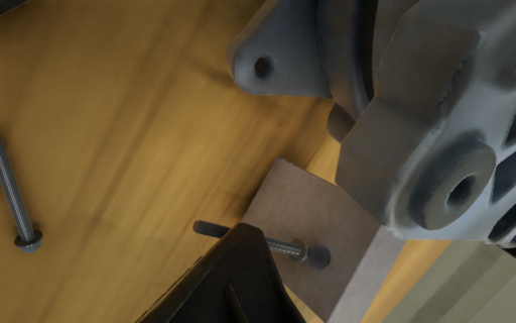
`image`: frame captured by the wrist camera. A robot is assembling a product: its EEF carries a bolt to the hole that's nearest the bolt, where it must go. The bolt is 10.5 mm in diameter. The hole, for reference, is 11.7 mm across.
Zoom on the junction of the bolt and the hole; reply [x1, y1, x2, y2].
[260, 210, 370, 320]
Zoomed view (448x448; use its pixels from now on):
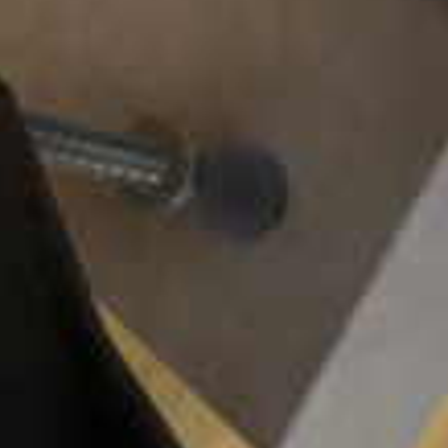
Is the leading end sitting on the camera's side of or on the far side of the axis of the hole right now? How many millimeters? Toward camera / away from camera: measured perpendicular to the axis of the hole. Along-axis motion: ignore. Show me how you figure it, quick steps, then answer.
Leading end at (185, 172), hole at (240, 191)
Gap along the axis ≈ 2.9 mm
Pushed straight in, it lands at (200, 177)
Its miss has a component of 43.1 px away from the camera
Scale that way ≈ 7.55 px/mm
Offset = 43.1 / 7.55 = 5.7 mm
=> far side, 5.7 mm
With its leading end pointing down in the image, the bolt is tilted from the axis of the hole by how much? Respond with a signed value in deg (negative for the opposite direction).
-3
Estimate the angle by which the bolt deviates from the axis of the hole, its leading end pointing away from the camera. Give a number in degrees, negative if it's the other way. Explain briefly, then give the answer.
If it were straight, the bolt would be seen about 36° from end-on
It's seen about 40° from end-on
Its rear end leans 40 - 36 = 4° away from the camera, so its leading end points towards the camera
=> -4
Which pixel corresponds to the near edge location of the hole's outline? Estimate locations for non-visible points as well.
(285, 206)
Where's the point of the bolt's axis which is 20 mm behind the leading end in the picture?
(62, 142)
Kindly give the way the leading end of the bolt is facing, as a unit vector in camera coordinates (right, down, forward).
[0.73, 0.32, 0.61]
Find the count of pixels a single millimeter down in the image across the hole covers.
9.3
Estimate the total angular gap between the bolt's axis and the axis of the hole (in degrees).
5°
